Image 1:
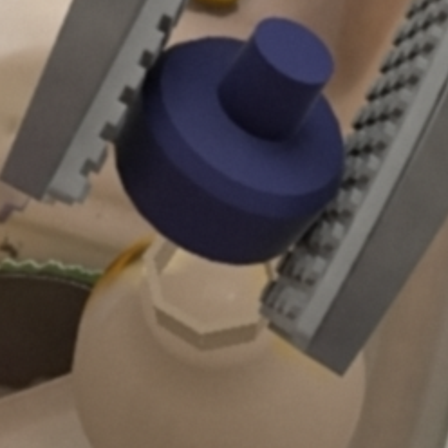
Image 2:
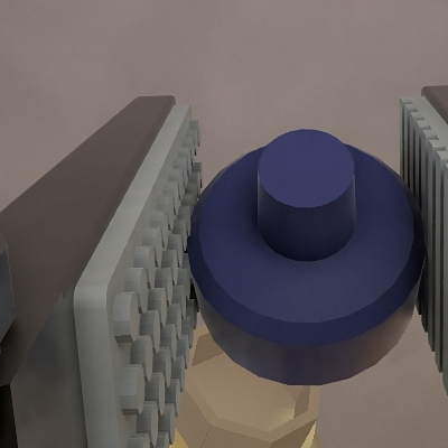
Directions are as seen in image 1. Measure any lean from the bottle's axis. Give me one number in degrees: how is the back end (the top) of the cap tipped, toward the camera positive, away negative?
-6°
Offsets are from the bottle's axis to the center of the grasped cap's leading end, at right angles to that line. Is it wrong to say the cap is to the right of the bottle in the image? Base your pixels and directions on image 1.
No
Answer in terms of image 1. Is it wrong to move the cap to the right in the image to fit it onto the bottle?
Yes
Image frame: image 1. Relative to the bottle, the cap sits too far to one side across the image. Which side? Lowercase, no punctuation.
right
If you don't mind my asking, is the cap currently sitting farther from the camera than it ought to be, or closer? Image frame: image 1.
farther
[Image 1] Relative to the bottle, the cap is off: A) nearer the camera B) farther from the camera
B
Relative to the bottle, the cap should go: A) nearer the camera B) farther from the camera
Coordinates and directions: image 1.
A
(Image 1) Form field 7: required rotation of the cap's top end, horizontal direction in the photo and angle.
Left, 25°
